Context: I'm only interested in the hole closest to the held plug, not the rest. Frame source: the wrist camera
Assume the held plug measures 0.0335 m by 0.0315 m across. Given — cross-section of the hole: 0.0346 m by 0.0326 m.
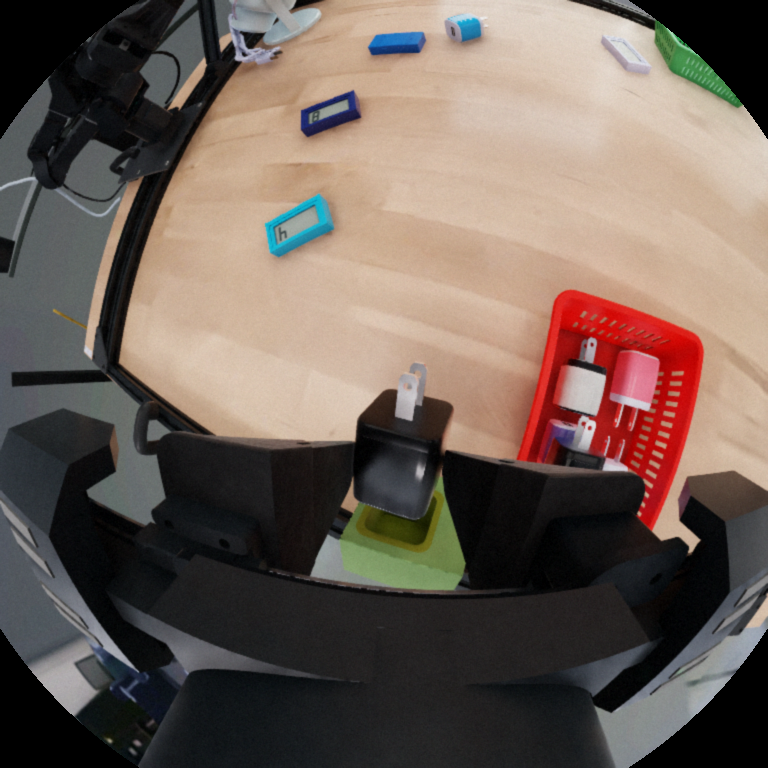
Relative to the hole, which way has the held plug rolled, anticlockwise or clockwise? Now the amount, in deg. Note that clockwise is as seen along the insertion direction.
Clockwise, 1°
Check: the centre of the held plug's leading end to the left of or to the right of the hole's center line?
Left
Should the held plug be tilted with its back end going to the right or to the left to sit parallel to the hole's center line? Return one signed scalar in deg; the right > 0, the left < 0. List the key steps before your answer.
Leading end at [397, 489]
50 mm back along its center line: [413, 383]
If it were straight, that would be at [408, 393]
The difference has a component of 3.6 px to the right
At about 2.94 px/mm, that's 3.6 / 2.94 = 1.2 mm
Its back end leans asin(1.2 / 50) = 1° that way, so its leading end points to the left
=> -1
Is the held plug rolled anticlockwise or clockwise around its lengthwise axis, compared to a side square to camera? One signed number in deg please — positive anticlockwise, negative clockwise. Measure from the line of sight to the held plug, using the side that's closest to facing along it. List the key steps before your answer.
Across its leading end, its midline runs from [366, 479] to [430, 498]
Square to the camera, that would run from [364, 484] to [431, 493]
So it's rolled about 13° clockwise
=> -13
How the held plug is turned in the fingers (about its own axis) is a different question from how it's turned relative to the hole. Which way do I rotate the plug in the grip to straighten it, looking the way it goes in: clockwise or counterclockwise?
counterclockwise
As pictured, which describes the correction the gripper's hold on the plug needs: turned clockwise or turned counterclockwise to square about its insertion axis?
It needs to be turned counterclockwise.
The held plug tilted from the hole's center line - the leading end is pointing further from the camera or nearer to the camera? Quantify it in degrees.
Nearer, 9°
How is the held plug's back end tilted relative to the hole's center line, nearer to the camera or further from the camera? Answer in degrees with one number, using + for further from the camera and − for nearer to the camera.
9
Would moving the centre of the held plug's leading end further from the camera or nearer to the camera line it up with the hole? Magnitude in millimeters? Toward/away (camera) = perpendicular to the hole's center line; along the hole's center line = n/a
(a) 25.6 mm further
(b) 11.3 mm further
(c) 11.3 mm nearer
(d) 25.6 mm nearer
b
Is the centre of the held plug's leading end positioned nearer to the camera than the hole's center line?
Yes
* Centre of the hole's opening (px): [402, 512]
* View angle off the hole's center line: 34°
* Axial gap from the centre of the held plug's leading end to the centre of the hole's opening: 33.9 mm
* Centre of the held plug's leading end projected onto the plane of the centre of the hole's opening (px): [393, 529]
